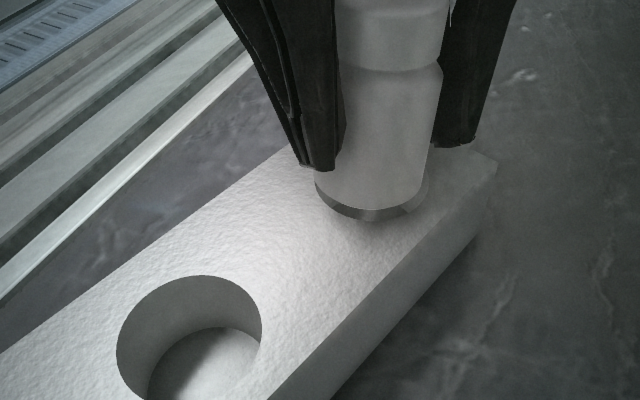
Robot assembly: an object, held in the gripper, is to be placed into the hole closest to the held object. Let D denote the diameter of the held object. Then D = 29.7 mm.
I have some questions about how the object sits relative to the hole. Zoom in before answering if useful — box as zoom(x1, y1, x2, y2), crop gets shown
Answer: zoom(210, 0, 550, 340)
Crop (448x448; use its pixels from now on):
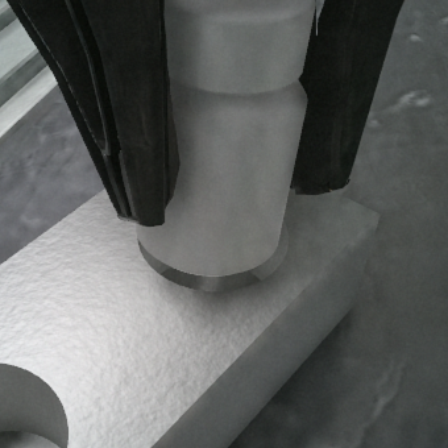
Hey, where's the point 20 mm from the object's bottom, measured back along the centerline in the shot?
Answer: [216, 153]
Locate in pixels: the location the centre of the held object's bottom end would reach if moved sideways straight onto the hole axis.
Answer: [212, 227]
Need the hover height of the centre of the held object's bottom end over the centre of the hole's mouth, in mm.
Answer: 2
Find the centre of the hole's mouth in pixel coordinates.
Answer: [212, 234]
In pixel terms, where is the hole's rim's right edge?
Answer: [288, 237]
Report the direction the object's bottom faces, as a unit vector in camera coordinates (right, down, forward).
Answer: [-0.04, 0.76, 0.65]
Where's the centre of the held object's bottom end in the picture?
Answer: [206, 235]
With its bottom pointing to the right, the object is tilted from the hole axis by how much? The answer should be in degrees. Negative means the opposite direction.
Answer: -3
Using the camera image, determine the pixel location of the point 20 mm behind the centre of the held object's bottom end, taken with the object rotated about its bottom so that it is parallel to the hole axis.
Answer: [209, 161]
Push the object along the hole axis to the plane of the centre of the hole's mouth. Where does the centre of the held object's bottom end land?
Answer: [205, 242]
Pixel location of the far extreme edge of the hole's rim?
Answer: [215, 184]
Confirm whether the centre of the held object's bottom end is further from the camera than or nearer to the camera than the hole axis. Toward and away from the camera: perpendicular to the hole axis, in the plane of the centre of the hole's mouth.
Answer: nearer
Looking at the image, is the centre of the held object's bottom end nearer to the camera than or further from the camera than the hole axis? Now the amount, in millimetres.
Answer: 3 mm nearer
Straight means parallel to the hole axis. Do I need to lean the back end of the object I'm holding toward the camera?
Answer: Yes.
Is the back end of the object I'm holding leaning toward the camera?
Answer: No.
